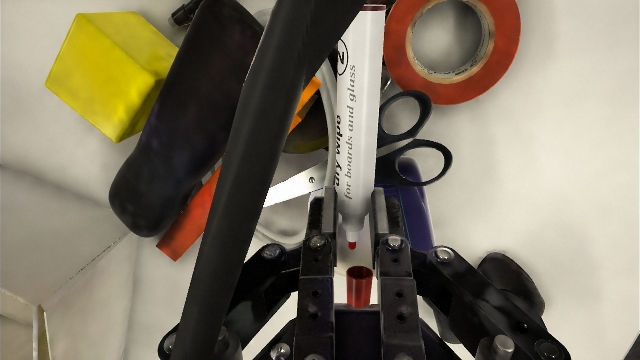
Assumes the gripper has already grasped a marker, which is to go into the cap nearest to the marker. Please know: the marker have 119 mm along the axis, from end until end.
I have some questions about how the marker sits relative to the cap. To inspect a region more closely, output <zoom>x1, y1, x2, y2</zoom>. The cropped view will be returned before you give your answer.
<zoom>280, 180, 410, 310</zoom>
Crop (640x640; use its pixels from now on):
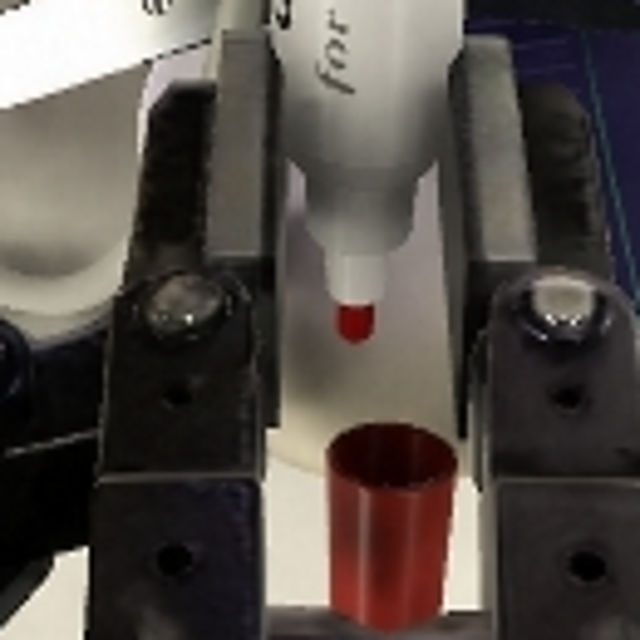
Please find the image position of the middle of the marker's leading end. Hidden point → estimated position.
x=354, y=338
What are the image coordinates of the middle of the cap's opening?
x=392, y=454
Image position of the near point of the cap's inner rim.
x=391, y=485
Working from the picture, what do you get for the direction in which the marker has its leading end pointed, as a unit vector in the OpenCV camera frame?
[0.00, 0.90, 0.43]
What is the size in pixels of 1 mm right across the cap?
8.9
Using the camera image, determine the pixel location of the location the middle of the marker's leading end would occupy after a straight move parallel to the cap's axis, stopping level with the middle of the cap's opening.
x=349, y=471
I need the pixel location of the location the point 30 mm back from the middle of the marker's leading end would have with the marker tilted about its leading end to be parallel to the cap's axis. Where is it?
x=363, y=79
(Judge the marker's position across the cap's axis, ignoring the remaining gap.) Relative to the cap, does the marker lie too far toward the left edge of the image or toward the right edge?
It lies too far toward the left edge.
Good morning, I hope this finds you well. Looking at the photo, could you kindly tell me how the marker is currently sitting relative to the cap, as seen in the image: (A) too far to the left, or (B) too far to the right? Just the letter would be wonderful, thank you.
A
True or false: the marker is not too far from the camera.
True
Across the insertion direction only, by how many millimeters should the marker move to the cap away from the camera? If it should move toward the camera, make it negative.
+3.9 mm
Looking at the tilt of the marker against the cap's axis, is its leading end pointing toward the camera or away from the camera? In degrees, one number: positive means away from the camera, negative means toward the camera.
+7
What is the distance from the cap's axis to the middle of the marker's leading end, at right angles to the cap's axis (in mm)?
6.1 mm
